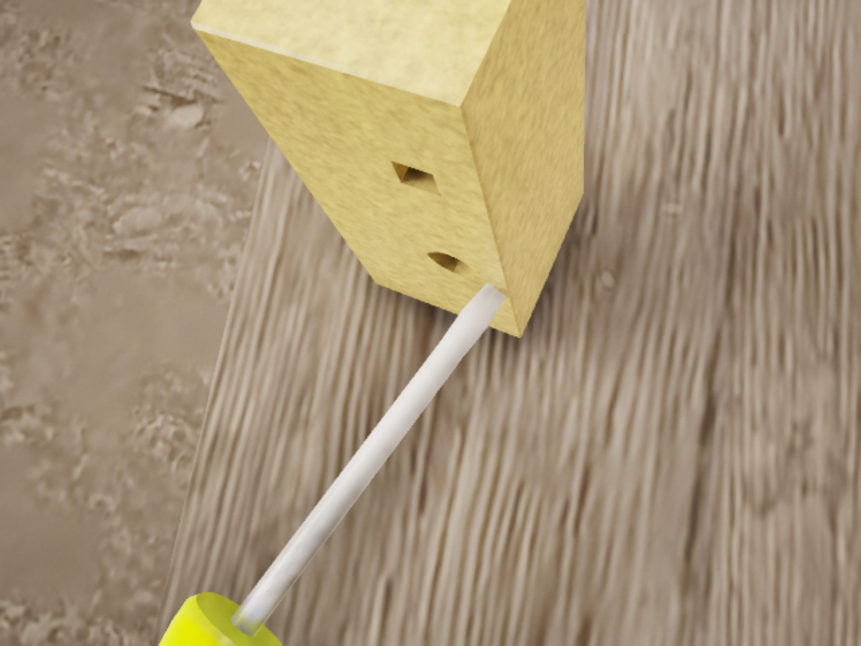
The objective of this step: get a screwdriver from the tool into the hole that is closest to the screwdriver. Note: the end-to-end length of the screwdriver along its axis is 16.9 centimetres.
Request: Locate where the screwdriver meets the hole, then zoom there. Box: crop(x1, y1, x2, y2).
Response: crop(400, 200, 610, 410)
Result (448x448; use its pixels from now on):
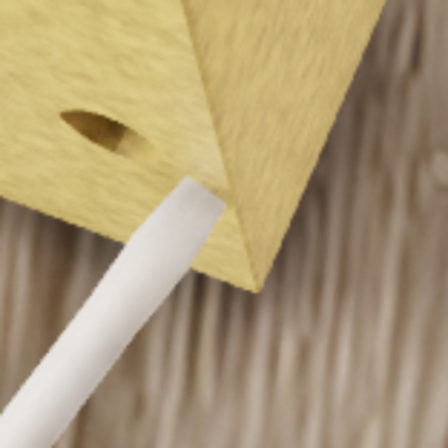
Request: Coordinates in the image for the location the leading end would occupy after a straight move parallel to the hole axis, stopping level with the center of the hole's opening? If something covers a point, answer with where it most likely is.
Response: (208, 185)
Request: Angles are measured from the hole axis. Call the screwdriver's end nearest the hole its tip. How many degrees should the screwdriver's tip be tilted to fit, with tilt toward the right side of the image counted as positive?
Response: -12.5°
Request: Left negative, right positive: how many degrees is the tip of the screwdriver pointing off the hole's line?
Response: 12.5°
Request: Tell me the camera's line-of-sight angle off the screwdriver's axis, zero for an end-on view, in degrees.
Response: 75.3°
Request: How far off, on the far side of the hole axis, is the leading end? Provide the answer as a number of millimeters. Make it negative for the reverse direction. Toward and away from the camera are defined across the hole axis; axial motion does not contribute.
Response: 1.8
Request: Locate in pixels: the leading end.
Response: (206, 191)
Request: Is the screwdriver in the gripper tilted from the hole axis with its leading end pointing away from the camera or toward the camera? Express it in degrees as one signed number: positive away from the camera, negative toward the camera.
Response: -1.4
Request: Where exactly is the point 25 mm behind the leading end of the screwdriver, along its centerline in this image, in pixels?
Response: (38, 414)
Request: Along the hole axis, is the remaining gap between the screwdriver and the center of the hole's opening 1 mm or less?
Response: yes
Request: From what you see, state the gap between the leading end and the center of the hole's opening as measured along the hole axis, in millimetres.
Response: 0.5 mm
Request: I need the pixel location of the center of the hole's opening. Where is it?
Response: (112, 136)
